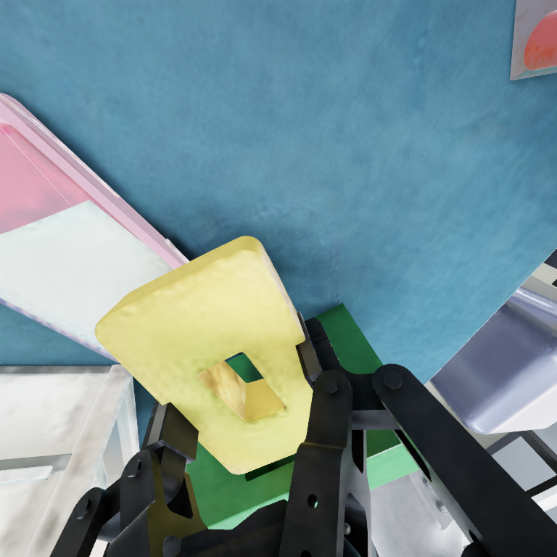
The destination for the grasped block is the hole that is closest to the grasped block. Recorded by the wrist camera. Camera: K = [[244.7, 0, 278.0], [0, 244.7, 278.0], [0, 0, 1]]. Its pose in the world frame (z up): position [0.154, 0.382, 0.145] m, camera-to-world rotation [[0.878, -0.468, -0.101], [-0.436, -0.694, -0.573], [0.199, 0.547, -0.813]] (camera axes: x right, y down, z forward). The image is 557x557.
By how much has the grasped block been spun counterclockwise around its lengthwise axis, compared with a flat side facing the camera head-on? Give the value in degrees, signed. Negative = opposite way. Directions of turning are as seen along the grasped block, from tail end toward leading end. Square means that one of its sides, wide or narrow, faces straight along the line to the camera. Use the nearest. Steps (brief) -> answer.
Across its leading end, its midline runs from (244, 452) to (340, 411)
Square to the camera, that would run from (248, 476) to (328, 393)
So it's rolled about 26° clockwise
So: -26
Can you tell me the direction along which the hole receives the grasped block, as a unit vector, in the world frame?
[0.00, -1.00, 0.00]
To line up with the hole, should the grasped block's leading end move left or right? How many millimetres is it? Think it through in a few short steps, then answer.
Leading end at (291, 432), hole at (294, 434)
Gap along the axis ≈ 10.1 mm
Pushed straight in, it lands at (298, 438)
Its miss has a component of 3.4 px right
Scale that way ≈ 1.55 px/mm
Offset = 3.4 / 1.55 = 2.2 mm
So: left, 2.2 mm
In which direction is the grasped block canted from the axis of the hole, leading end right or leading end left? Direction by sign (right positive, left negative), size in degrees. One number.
1
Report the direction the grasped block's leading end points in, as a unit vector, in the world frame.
[-0.03, -0.98, 0.21]
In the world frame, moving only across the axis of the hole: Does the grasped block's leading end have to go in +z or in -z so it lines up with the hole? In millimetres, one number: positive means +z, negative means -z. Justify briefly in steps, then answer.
Move right ≈ -2.2 mm, along [0.98, 0.00, 0.22]
Move down in the image ≈ -2.5 mm, along [-0.22, 0.00, 0.98]
z: -2.2 × 0.22 + -2.5 × 0.98 = -2.9 mm
So: -2.9
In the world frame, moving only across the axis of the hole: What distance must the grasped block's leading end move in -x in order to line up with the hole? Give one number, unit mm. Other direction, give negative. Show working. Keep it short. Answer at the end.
Move right ≈ -2.2 mm, along [0.98, 0.00, 0.22]
Move down in the image ≈ -2.5 mm, along [-0.22, 0.00, 0.98]
x: -2.2 × 0.98 + -2.5 × -0.22 = -1.6 mm
So: 1.6
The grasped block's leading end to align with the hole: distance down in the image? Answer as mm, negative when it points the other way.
-2.5
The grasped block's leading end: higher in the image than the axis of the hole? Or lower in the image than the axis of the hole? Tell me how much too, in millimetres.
lower, 2.5 mm
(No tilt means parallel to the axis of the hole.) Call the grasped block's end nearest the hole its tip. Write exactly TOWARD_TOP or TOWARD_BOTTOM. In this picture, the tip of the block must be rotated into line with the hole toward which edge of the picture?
TOWARD_TOP
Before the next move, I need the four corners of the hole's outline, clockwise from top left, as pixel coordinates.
(242, 435), (339, 389), (357, 432), (245, 482)
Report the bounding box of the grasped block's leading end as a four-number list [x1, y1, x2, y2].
[243, 393, 348, 476]
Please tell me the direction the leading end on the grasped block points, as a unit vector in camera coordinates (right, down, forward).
[0.45, 0.81, 0.39]
